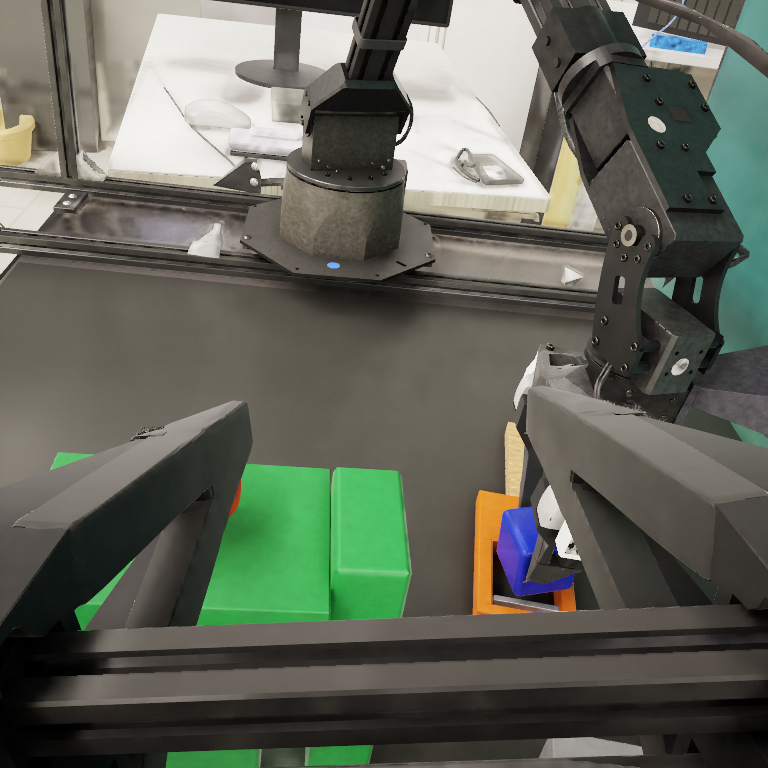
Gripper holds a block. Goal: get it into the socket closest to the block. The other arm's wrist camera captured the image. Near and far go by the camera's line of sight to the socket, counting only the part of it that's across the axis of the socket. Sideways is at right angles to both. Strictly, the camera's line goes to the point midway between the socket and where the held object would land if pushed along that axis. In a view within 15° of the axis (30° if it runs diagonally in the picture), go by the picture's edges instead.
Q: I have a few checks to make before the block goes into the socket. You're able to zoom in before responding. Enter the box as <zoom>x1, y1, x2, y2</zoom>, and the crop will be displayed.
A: <zoom>430, 510, 570, 650</zoom>
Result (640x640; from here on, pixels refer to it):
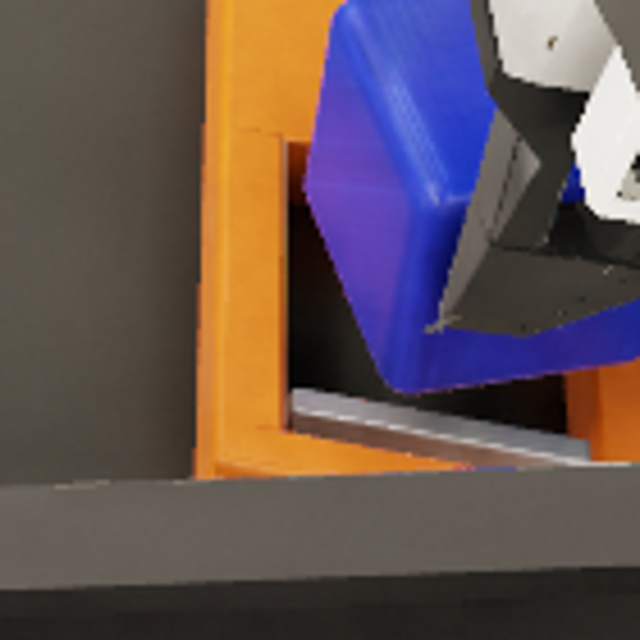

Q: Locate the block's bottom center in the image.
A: x=469, y=278

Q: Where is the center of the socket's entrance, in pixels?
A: x=437, y=304

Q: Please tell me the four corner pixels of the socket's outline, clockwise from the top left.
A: x=283, y=136, x=579, y=189, x=607, y=489, x=282, y=430

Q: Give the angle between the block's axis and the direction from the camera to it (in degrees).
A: 43

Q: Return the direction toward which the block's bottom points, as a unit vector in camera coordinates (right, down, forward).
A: [-0.03, 0.82, 0.57]

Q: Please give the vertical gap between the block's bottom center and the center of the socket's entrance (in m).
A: 0.0034

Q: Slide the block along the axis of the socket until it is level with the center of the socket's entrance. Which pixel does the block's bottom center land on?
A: x=464, y=294

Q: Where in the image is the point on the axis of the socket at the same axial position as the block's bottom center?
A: x=443, y=288

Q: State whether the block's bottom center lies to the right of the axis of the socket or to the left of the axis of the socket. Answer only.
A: Right

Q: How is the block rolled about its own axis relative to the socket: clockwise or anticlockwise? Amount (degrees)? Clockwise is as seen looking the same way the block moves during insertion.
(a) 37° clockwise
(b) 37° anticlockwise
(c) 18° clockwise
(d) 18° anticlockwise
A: d

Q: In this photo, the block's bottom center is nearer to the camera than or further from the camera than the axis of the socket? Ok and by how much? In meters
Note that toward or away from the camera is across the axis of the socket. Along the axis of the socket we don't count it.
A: 0.0038 m further

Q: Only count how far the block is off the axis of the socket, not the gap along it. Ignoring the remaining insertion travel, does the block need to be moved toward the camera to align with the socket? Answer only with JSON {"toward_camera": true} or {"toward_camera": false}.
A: {"toward_camera": true}

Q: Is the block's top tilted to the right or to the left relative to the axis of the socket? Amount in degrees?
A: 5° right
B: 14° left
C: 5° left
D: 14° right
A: C

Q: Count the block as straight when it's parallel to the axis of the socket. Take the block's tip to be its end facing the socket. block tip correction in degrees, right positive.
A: -5

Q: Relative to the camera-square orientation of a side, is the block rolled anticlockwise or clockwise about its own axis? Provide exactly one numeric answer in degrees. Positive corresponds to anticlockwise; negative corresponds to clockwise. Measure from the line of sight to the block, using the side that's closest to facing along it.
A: 29
